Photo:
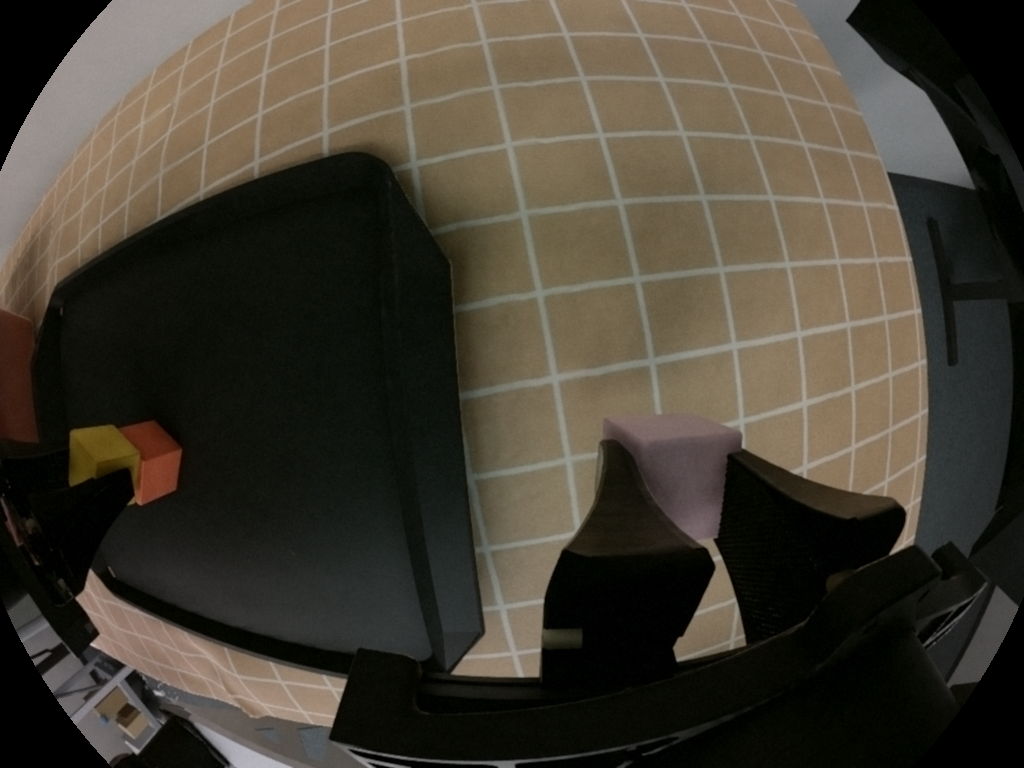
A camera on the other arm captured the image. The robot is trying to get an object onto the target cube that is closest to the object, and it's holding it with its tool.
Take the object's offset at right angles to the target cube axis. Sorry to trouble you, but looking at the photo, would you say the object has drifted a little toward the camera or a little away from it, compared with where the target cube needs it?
toward
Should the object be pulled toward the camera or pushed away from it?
pushed
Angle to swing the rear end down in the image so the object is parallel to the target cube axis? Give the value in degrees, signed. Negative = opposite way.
4.1
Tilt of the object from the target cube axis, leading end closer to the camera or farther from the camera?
Farther
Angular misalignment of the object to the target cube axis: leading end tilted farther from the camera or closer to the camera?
Farther
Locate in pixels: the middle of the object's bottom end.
[123, 463]
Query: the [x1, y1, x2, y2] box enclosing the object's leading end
[108, 423, 141, 502]
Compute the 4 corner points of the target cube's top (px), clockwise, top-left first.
[115, 428], [143, 461], [140, 506], [112, 473]
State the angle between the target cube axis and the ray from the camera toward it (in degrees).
61.0
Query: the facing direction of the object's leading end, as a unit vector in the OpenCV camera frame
[-0.04, -0.01, 1.00]
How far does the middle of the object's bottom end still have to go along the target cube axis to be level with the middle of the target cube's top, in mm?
2.7 mm
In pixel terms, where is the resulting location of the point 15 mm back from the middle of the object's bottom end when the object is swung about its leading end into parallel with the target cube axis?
[105, 469]
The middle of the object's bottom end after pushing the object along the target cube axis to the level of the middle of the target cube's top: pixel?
[126, 462]
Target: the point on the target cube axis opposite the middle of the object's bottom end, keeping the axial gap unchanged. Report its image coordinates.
[123, 469]
